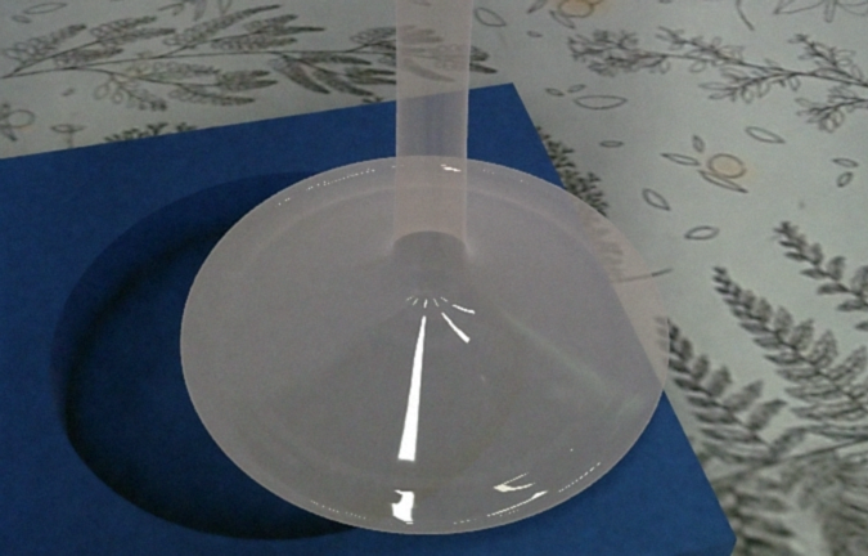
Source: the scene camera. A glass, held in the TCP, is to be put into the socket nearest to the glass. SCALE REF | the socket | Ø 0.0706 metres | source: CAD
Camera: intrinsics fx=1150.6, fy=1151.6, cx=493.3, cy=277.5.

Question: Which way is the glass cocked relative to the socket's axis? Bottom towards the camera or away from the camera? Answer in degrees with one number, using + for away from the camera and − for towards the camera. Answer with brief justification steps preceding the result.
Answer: If it were straight, the glass would be seen about 40° from end-on
It's seen about 40° from end-on
Its upper end leans 40 - 40 = 0°
Answer: 0
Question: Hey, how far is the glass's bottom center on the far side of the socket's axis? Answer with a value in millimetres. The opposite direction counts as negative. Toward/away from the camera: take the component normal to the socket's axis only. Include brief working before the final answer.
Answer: Bottom at (428, 326), socket at (294, 330)
Gap along the axis ≈ 6.1 mm
Pushed straight in, it lands at (427, 352)
Its miss has a component of 29.9 px towards the camera
Scale that way ≈ 5.17 px/mm
Offset = 29.9 / 5.17 = 5.8 mm
Answer: -5.8
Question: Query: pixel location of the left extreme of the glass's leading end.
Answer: (182, 340)
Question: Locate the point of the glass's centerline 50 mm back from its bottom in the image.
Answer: (432, 40)
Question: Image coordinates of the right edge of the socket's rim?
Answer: (526, 316)
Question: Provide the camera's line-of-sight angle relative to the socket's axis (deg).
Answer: 40°
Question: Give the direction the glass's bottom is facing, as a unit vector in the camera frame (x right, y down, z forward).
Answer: [-0.05, 0.68, 0.73]
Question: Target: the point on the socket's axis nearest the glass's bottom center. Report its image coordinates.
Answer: (291, 304)
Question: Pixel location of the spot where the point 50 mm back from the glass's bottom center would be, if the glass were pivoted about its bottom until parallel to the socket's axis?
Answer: (431, 42)
